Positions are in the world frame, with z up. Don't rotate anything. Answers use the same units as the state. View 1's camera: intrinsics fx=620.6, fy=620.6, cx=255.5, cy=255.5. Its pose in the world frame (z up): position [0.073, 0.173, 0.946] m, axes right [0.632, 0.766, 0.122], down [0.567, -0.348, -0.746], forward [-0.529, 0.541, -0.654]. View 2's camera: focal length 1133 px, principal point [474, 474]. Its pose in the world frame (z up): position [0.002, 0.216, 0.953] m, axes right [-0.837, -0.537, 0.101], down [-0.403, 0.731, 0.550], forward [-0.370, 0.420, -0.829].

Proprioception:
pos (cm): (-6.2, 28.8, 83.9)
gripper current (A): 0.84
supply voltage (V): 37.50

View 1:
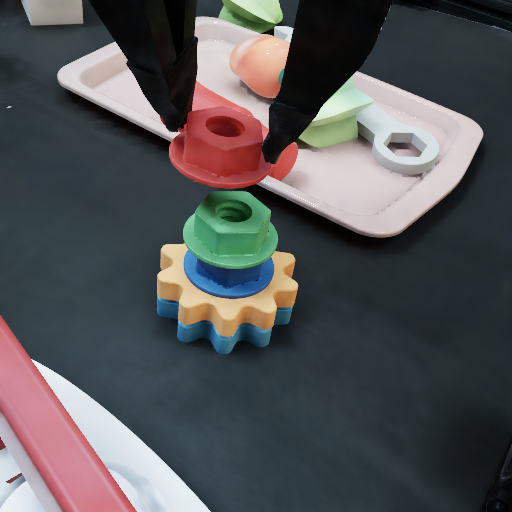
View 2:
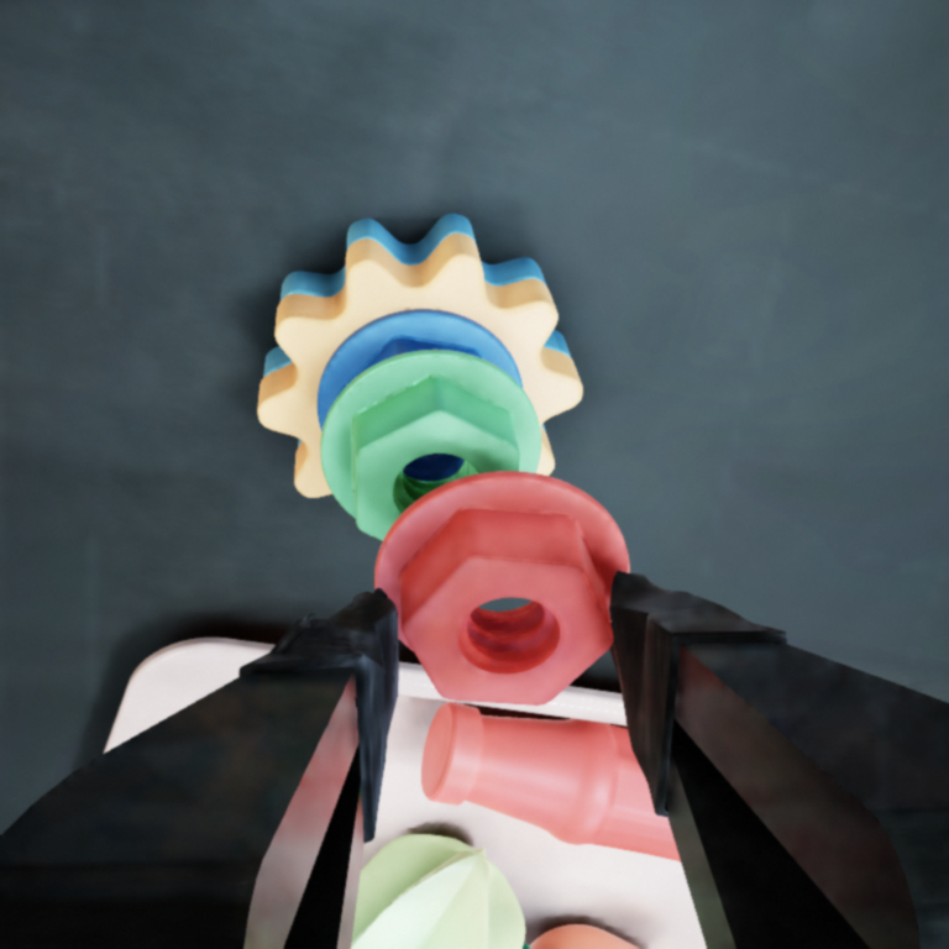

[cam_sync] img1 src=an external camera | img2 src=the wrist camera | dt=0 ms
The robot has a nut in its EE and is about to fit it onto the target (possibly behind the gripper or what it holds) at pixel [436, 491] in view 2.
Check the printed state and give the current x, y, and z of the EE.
(-6.2, 28.8, 83.9)

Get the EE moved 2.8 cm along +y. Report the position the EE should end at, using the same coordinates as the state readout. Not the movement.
(-6.2, 31.6, 83.9)

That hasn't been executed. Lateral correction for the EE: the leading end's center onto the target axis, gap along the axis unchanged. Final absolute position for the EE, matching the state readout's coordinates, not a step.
(-5.5, 29.0, 83.9)
